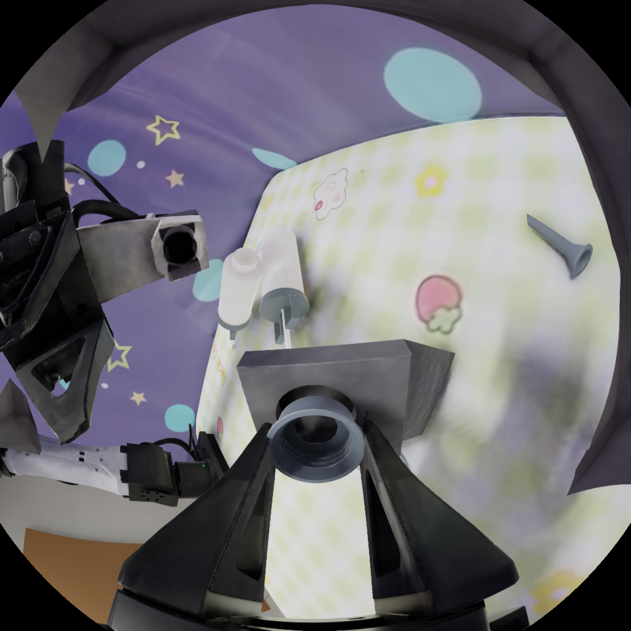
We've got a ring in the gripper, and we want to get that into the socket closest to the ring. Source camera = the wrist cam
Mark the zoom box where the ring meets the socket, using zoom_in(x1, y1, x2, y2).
zoom_in(260, 350, 400, 490)
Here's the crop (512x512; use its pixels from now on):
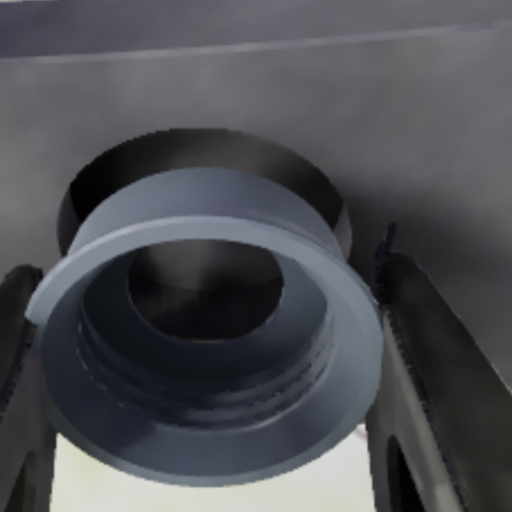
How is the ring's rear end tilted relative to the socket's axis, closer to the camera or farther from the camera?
closer
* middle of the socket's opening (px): (203, 244)
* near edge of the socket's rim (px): (210, 127)
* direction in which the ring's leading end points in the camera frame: [0.02, -0.19, 0.98]
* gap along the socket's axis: 6 mm
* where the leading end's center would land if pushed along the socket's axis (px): (207, 245)
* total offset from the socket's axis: 1 mm
